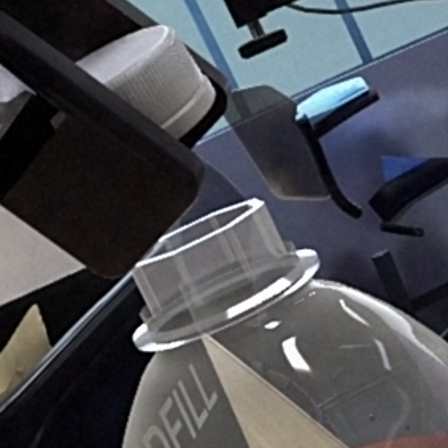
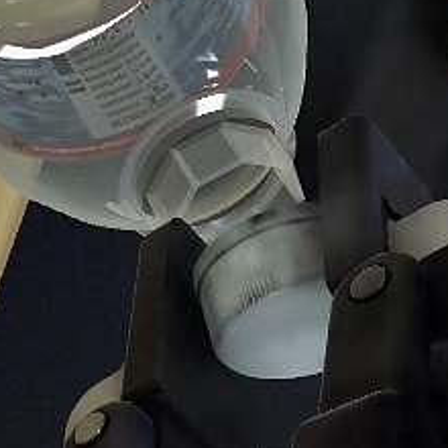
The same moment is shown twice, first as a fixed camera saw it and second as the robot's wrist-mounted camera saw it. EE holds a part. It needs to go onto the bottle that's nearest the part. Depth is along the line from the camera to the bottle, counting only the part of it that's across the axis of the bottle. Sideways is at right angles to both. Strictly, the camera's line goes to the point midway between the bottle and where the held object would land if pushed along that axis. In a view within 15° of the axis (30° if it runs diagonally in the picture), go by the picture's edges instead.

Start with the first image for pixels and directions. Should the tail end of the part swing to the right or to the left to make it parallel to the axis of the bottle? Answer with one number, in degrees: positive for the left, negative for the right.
-5

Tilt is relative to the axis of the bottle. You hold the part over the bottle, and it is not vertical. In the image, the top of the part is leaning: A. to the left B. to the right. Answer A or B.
A

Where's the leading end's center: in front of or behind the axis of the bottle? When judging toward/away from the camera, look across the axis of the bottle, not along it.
behind

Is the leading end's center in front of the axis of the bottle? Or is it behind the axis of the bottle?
behind

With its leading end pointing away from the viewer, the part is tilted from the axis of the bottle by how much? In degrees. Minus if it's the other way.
15

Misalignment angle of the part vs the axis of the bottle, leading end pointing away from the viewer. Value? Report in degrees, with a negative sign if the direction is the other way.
15
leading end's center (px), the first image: (132, 137)
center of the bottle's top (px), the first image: (193, 232)
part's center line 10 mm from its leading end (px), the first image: (98, 83)
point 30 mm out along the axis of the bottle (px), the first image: (104, 51)
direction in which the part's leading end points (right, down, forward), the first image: [0.49, 0.72, 0.50]
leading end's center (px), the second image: (290, 260)
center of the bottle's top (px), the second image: (237, 214)
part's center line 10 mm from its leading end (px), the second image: (306, 318)
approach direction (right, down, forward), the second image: [-0.45, -0.66, 0.60]
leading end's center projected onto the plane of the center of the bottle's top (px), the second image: (242, 188)
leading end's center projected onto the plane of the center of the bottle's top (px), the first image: (180, 234)
